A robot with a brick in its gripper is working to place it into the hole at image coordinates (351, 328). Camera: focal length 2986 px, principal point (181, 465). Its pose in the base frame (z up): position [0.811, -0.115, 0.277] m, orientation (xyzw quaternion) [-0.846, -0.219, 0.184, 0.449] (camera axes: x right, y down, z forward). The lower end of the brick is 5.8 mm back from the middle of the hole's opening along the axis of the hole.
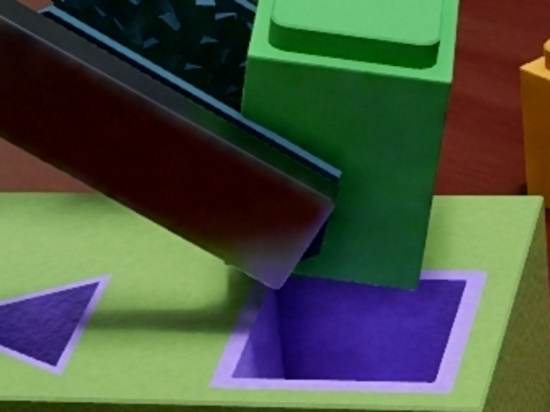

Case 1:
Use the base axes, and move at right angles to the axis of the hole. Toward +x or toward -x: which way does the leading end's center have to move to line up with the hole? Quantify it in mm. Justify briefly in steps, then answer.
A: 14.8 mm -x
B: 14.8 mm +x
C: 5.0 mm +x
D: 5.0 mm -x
Move to the right ≈ 2.2 mm, along [0.84, 0.54, 0.00]
Move away from the viewer ≈ -23.9 mm, along [-0.54, 0.84, 0.00]
x: 2.2 × 0.84 + -23.9 × -0.54 = 14.8 mm
=> B
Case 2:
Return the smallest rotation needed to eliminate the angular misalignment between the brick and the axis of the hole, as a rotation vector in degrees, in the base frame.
[3, -12, 0]
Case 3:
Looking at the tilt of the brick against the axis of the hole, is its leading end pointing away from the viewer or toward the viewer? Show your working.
If it were straight, the brick would be seen about 62° from end-on
It's seen about 59° from end-on
Its top leans 62 - 59 = 3° toward the viewer, so its leading end points away from the viewer
=> away
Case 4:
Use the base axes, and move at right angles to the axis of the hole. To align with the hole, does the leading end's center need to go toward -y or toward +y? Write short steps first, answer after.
Move to the right ≈ 2.2 mm, along [0.84, 0.54, 0.00]
Move away from the viewer ≈ -23.9 mm, along [-0.54, 0.84, 0.00]
y: 2.2 × 0.54 + -23.9 × 0.84 = -18.9 mm
=> -y
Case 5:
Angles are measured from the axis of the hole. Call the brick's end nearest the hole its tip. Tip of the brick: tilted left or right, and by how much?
Left by 12°
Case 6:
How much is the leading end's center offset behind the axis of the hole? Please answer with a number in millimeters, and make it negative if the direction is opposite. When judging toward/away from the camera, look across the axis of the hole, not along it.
23.9
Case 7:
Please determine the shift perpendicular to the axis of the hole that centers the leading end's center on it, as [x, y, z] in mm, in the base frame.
[14.9, -18.9, 0.0]
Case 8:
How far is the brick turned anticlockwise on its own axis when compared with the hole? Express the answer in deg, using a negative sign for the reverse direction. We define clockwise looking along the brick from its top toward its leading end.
7
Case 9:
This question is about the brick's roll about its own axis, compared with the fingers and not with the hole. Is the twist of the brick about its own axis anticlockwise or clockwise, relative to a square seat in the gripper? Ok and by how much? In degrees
anticlockwise, 6°
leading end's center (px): (327, 227)
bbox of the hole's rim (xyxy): [230, 277, 467, 382]
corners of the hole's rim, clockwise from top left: (273, 277), (467, 279), (434, 382), (230, 378)
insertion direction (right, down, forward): [0.12, 0.84, 0.53]
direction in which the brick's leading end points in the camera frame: [-0.09, 0.80, 0.59]
